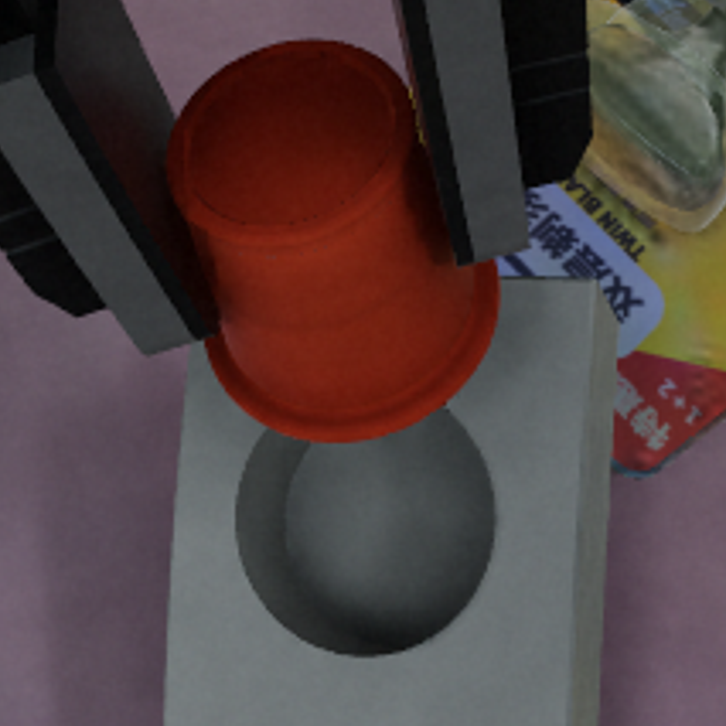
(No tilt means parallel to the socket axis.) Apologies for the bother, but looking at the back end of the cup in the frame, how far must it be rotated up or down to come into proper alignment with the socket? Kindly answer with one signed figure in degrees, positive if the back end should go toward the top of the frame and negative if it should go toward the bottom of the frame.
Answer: -18°

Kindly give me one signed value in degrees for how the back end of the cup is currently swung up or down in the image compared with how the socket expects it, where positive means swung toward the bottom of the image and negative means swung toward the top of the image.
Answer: -18°

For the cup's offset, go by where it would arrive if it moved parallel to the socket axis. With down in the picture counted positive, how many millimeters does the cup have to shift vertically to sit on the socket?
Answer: 21.8 mm

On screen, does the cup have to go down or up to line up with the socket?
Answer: Down

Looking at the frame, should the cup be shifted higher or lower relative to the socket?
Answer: Lower
